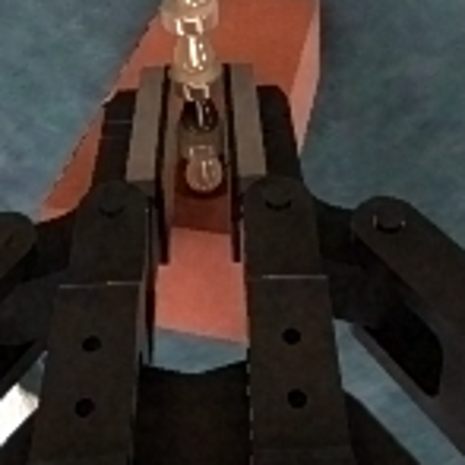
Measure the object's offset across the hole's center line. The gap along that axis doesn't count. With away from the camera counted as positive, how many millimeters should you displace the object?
3 mm
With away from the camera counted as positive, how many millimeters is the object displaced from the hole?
-3 mm
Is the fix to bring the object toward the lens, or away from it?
Away from the lens, 3 mm.
